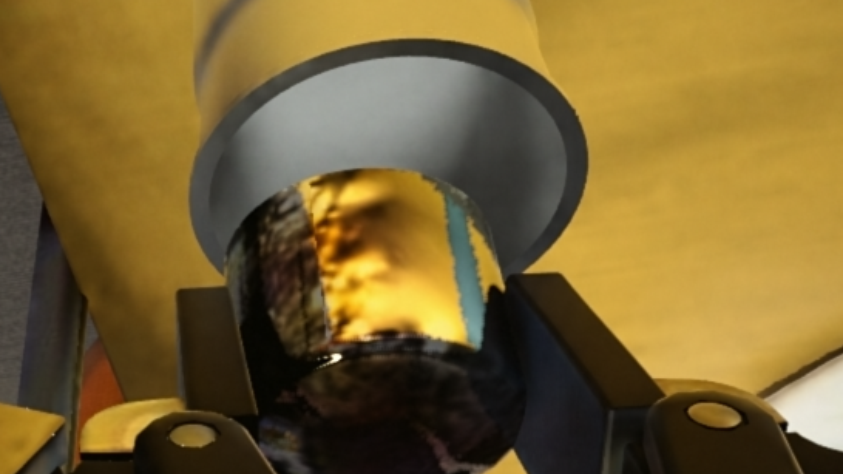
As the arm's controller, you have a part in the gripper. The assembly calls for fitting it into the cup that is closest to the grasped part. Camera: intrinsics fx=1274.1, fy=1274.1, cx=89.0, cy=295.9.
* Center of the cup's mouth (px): (383, 192)
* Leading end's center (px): (355, 258)
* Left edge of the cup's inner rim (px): (211, 221)
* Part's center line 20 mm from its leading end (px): (370, 370)
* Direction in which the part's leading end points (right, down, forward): [0.04, -0.76, 0.65]
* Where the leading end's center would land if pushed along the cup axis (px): (346, 197)
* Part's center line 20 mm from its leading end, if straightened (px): (371, 367)
